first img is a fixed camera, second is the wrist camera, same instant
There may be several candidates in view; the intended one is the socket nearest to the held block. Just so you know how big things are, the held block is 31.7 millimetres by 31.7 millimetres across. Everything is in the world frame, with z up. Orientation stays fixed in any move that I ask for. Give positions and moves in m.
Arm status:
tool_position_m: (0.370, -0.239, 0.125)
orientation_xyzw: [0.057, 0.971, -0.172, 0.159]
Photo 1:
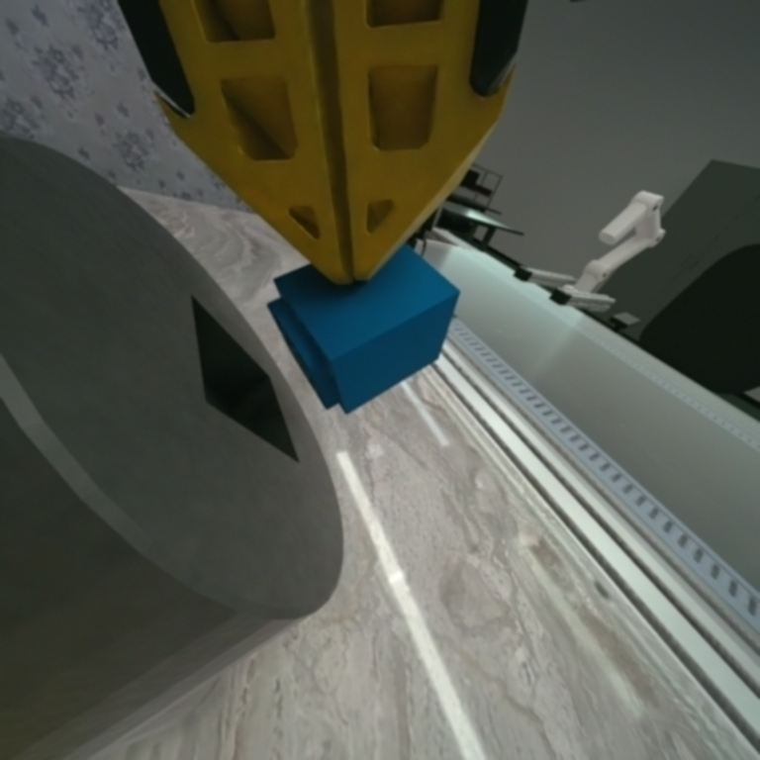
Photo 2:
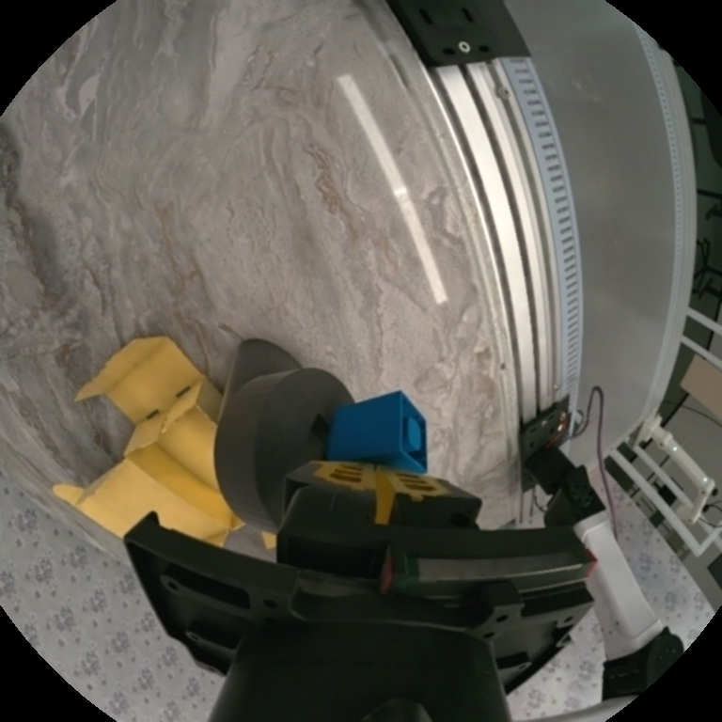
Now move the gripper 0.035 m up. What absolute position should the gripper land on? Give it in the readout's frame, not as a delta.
(0.370, -0.239, 0.160)
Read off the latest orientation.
[0.057, 0.971, -0.172, 0.159]
